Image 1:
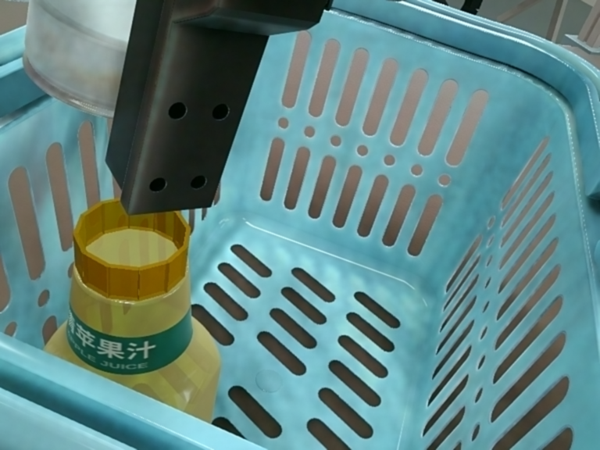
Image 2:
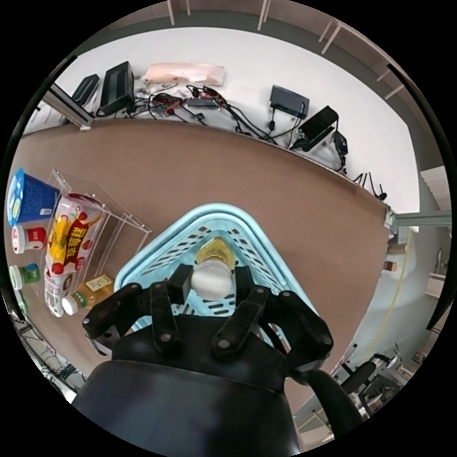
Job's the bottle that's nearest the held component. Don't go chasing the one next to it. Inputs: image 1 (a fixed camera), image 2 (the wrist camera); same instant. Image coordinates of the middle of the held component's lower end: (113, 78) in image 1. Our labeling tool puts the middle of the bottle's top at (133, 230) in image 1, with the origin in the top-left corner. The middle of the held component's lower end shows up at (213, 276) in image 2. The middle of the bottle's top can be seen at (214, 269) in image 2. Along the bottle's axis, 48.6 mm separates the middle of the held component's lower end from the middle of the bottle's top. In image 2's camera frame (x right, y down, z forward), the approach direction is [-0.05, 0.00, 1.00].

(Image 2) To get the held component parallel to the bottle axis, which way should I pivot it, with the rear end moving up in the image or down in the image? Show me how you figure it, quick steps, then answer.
Leading end at (213, 276)
10 mm back along its center line: (212, 281)
If it were straight, that would be at (212, 279)
The difference has a component of 1.6 px down in the image
At about 0.99 px/mm, that's 1.6 / 0.99 = 1.6 mm
Its rear end leans asin(1.6 / 10) = 9° that way, so its leading end points up in the image
Final answer: Up
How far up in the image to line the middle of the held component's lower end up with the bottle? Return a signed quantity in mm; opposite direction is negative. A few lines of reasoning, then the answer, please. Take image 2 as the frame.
Leading end at (213, 276), bottle at (214, 269)
Gap along the axis ≈ 48.6 mm
Pushed straight on, it lands at (214, 265)
Its miss has a component of 4.1 px up in the image
Scale that way ≈ 0.74 px/mm
Offset = 4.1 / 0.74 = 5.5 mm
Final answer: -5.5
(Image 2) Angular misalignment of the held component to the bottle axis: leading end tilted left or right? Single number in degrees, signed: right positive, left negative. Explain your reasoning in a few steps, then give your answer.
Leading end at (213, 276)
10 mm back along its center line: (212, 281)
If it were straight, that would be at (212, 279)
The difference has a component of 0.6 px left
At about 1.06 px/mm, that's 0.6 / 1.06 = 0.6 mm
Its rear end leans asin(0.6 / 10) = 3° that way, so its leading end points right
Final answer: +3
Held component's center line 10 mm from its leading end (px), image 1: (121, 39)
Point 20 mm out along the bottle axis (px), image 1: (135, 175)
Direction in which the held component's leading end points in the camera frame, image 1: [-0.36, 0.75, 0.55]
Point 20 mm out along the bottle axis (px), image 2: (213, 273)
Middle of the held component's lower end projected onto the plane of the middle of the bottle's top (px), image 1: (114, 233)
